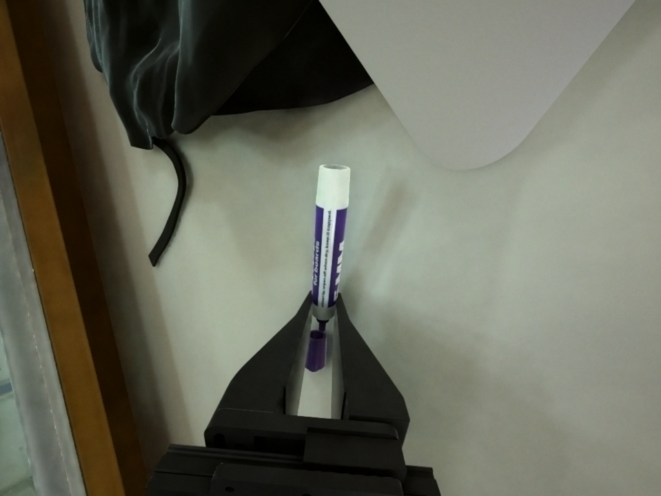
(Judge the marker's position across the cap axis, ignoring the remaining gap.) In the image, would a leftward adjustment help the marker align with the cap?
Yes
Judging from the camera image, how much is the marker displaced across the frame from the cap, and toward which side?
3.7 mm toward the right
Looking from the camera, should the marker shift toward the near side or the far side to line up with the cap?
Far side
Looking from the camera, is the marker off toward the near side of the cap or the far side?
Near side
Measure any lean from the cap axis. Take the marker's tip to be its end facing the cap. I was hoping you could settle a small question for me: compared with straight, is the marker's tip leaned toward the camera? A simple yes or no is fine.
No
